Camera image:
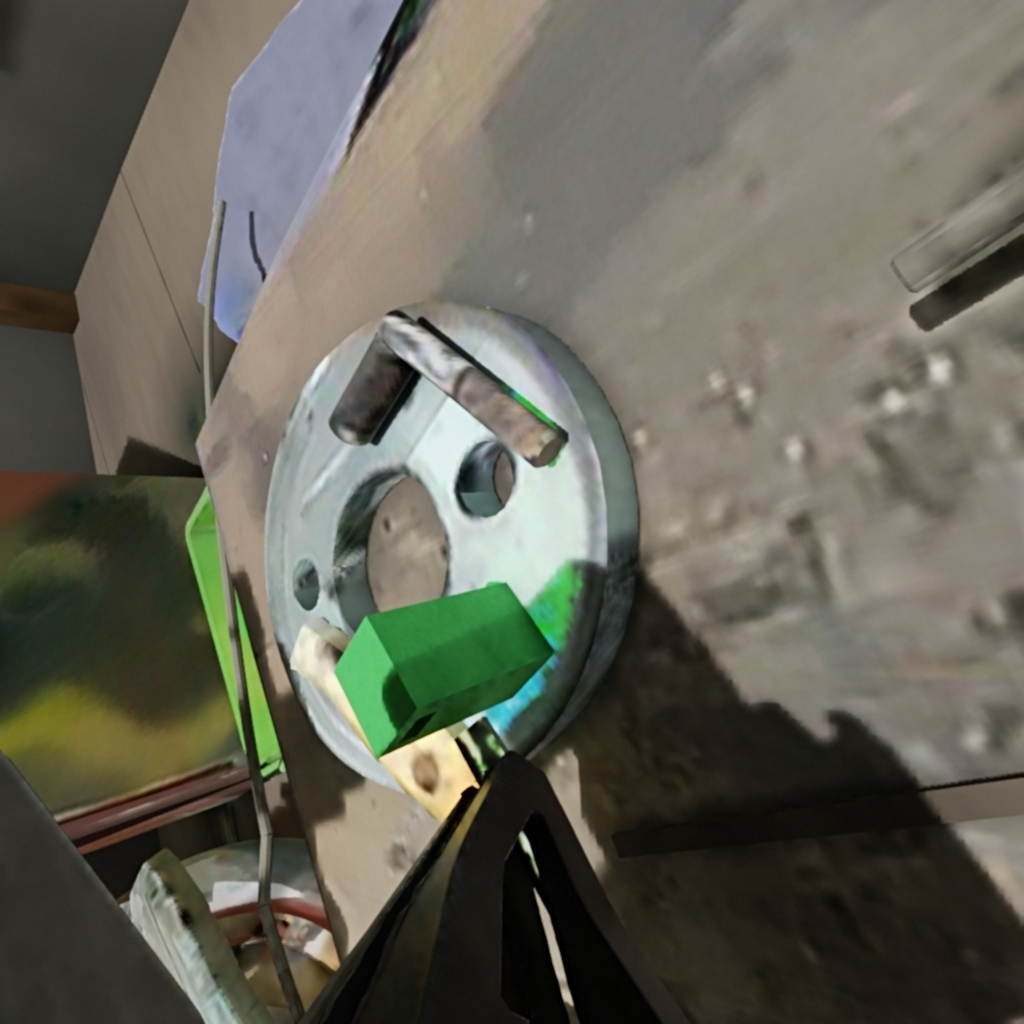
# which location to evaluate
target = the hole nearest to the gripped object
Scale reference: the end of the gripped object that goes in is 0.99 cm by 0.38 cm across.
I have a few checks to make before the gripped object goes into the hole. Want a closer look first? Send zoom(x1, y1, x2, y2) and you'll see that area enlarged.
zoom(360, 650, 540, 830)
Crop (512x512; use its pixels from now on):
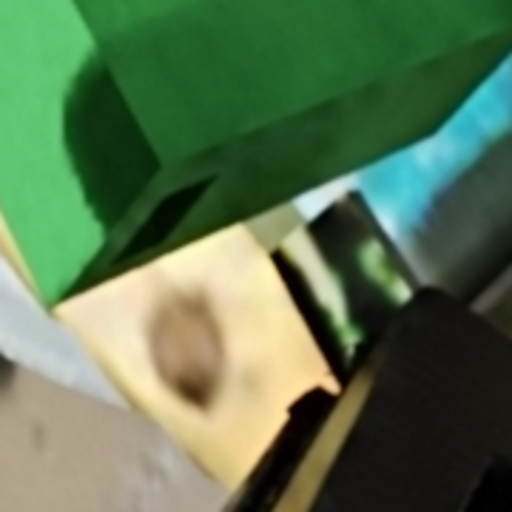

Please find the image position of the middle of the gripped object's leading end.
(312, 221)

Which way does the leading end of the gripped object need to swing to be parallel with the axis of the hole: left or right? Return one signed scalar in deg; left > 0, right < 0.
0

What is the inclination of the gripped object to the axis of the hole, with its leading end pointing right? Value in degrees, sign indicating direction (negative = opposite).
0

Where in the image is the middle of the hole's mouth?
(163, 220)

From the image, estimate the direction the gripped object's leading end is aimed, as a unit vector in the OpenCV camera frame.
[-0.55, -0.72, 0.43]

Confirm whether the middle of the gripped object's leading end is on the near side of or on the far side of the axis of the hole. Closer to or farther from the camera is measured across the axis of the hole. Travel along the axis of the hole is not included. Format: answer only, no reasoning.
Far side

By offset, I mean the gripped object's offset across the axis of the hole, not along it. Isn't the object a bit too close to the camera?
No

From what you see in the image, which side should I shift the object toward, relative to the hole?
The left

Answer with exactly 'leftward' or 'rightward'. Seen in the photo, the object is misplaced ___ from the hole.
rightward

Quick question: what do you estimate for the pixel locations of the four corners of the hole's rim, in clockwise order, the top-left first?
(164, 196), (221, 172), (163, 243), (107, 268)

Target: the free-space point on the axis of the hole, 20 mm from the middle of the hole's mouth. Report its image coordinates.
(287, 447)

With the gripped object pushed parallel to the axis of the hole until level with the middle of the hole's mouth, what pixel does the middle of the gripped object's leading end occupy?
(286, 177)

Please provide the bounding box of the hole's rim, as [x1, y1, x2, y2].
[107, 172, 221, 268]

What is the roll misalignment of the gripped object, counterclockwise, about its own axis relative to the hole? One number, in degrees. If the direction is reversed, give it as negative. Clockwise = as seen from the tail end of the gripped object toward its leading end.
-28

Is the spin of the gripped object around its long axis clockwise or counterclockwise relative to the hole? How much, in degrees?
Clockwise, 28°

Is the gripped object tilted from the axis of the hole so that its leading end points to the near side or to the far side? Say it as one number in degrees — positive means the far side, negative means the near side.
0

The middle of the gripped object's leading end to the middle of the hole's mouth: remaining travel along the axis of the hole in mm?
4.5 mm
